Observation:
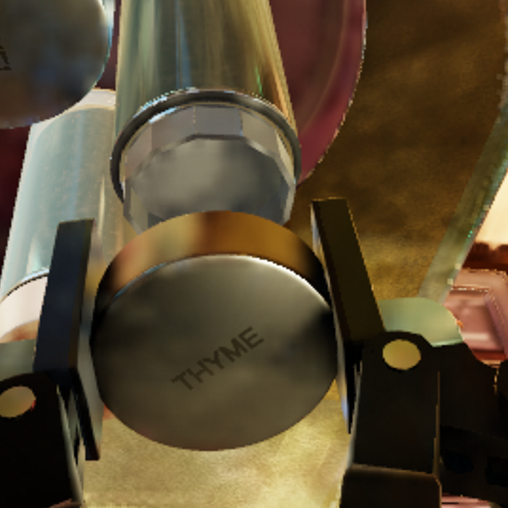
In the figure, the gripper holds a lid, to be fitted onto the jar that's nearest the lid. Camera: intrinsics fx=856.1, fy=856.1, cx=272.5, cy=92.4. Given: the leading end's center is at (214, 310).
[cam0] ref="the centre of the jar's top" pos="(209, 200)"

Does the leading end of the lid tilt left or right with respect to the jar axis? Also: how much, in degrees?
0°

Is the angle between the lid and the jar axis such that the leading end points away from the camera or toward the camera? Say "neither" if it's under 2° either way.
away

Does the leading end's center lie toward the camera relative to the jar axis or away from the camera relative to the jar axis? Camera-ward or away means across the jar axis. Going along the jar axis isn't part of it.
toward

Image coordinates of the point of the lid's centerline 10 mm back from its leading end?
(217, 348)

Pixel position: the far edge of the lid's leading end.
(221, 400)

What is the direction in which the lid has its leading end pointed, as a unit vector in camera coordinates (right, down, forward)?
[-0.11, -0.41, 0.90]

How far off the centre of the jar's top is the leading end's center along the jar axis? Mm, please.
32.2 mm

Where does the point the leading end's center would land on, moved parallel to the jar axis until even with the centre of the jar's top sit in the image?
(206, 192)
